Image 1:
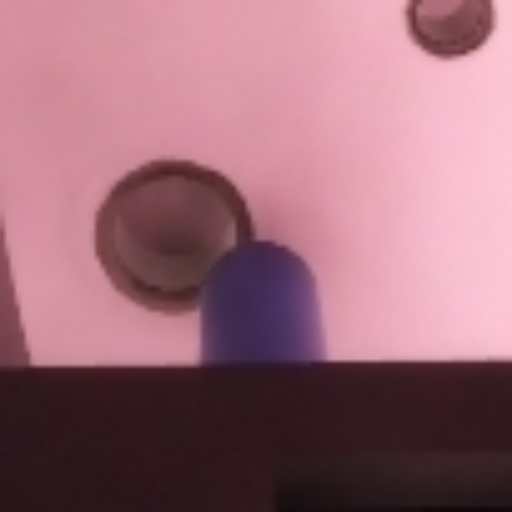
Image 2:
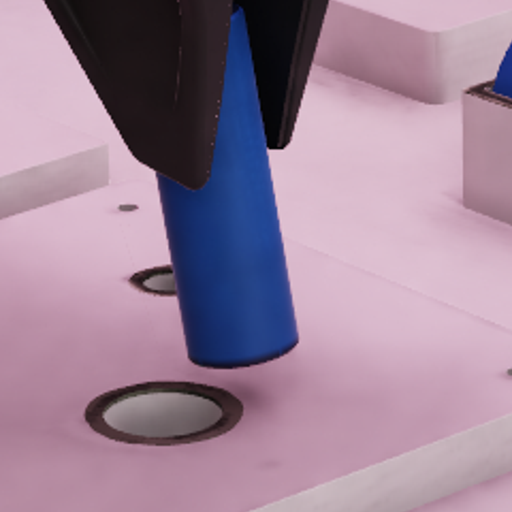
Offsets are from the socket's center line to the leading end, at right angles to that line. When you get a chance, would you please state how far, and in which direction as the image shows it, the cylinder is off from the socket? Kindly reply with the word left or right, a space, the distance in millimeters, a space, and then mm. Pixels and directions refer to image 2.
right 11.8 mm
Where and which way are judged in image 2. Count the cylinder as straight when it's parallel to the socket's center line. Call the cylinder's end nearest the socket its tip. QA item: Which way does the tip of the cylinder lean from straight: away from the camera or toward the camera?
The tip leans 5° toward the camera.
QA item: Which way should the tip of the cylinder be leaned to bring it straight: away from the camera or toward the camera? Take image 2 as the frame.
The tip should be leaned 5° away from the camera.
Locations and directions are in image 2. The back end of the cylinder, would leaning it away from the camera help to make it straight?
No
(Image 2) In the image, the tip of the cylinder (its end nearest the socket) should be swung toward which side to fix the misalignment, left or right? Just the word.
left
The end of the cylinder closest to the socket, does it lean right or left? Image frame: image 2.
It leans right.
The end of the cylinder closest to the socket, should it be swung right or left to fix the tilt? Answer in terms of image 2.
It should be swung left.
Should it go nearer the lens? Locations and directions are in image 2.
Yes
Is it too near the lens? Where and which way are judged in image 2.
No
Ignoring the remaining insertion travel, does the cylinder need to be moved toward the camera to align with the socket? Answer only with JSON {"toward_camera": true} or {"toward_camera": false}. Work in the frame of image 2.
{"toward_camera": true}
